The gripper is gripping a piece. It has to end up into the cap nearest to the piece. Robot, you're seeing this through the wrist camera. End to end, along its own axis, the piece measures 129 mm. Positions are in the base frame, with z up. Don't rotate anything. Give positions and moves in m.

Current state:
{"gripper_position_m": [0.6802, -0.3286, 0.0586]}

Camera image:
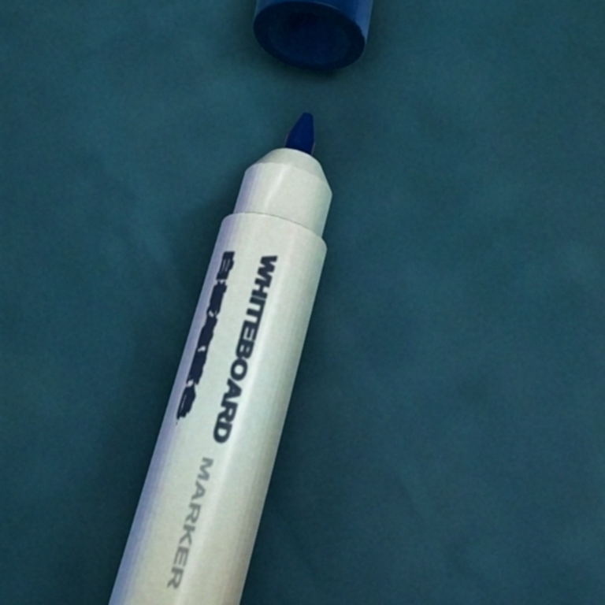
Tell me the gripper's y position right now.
-0.3286 m
